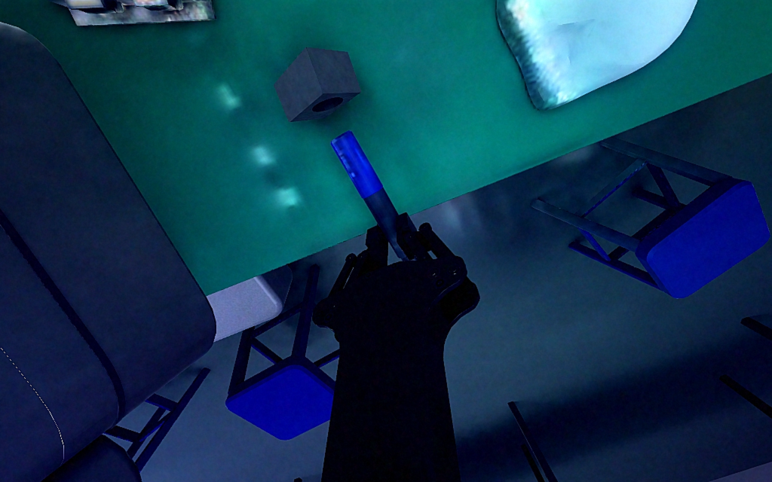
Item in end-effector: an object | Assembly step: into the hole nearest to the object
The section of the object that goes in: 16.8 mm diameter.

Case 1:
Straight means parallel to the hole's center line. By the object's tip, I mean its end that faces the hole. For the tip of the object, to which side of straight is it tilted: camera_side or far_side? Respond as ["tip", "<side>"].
["tip", "camera_side"]

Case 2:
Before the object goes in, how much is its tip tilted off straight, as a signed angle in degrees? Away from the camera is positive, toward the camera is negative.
-6°

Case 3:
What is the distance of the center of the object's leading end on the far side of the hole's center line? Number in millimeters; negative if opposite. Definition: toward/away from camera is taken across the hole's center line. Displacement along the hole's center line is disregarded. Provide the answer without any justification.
2.0

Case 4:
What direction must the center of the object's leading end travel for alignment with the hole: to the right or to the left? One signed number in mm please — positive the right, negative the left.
-0.4

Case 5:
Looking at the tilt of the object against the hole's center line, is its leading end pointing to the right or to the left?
Left

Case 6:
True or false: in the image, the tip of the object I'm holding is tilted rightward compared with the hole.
False
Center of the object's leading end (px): (340, 136)
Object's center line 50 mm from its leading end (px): (377, 201)
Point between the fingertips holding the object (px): (391, 224)
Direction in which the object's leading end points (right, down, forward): [-0.49, -0.81, -0.33]
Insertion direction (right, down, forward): [-0.34, -0.91, -0.23]
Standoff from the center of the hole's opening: 19.4 mm
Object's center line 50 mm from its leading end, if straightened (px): (367, 207)
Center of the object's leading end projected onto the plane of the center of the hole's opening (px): (328, 105)
